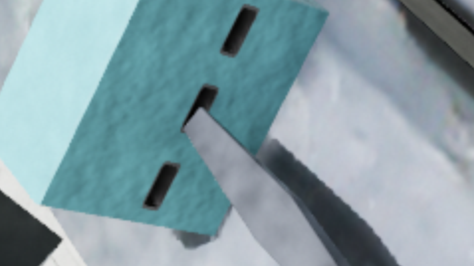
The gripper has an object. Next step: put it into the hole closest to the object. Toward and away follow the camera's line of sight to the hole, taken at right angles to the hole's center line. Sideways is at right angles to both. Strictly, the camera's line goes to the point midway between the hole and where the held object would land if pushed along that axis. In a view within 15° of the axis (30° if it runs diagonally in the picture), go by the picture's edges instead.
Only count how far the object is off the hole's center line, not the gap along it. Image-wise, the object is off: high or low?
Low

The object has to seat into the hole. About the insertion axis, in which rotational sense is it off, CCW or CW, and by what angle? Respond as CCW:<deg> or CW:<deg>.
CW:13

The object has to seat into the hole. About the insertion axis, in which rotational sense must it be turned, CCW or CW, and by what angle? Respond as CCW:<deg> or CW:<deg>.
CCW:13

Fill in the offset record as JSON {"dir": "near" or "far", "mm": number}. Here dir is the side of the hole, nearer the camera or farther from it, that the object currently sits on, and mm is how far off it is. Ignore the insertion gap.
{"dir": "near", "mm": 2.4}

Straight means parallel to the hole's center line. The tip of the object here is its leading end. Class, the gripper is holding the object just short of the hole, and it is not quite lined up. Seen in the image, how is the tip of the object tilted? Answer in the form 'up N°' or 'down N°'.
up 4°

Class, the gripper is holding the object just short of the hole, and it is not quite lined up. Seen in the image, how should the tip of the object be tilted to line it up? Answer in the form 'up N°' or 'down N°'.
down 4°

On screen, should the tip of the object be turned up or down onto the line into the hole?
down
